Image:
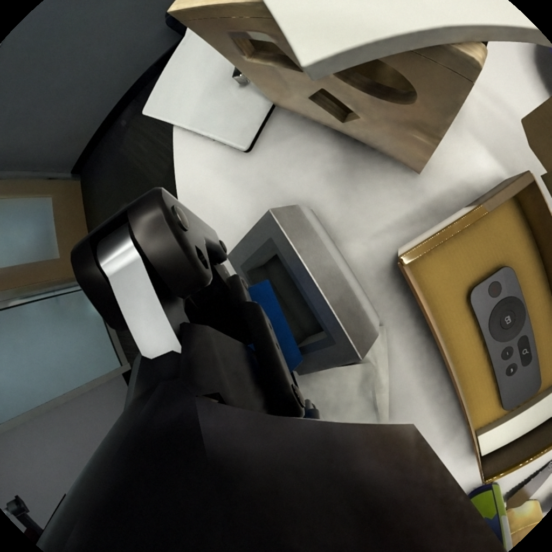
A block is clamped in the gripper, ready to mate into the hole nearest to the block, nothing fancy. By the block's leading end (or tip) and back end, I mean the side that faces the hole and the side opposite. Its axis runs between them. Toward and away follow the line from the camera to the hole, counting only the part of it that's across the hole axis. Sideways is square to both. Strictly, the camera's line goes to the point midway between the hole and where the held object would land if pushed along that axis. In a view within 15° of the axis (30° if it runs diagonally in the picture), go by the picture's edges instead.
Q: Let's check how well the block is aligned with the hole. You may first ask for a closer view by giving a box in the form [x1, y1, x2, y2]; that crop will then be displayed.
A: [170, 210, 370, 410]
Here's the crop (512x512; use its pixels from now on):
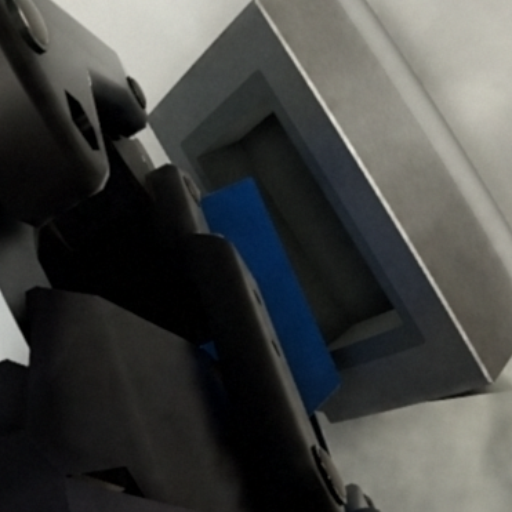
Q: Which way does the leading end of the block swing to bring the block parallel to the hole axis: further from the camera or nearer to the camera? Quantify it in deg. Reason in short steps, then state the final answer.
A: Leading end at [258, 293]
10 mm back along its center line: [236, 308]
If it were straight, that would be at [232, 310]
The difference has a component of 3.7 px nearer to the camera
At about 2.3 px/mm, that's 3.7 / 2.3 = 1.6 mm
Its back end leans asin(1.6 / 10) = 9° that way, so its leading end points further from the camera
Final answer: 9 degrees nearer
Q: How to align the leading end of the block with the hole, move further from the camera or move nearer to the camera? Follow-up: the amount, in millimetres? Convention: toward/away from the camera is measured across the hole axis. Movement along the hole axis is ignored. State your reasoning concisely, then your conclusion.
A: Leading end at [258, 293], hole at [292, 235]
Gap along the axis ≈ 4.9 mm
Pushed straight in, it lands at [269, 286]
Its miss has a component of 46.1 px further from the camera
Scale that way ≈ 2.56 px/mm
Offset = 46.1 / 2.56 = 18.0 mm
Final answer: 18.0 mm nearer
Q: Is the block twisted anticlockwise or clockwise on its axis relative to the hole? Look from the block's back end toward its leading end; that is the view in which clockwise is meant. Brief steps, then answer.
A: Across its leading end, its midline runs from [213, 192] to [301, 389]
Matched to the hole, that would run from [201, 199] to [315, 385]
So it's rolled about 10° clockwise
Final answer: Clockwise
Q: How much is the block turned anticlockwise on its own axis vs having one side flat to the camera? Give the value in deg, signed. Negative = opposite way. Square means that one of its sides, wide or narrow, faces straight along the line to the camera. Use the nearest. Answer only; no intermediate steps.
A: -15
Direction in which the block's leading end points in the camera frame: [0.53, -0.23, 0.81]
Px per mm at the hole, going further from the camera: 2.8
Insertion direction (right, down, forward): [0.63, -0.30, 0.71]
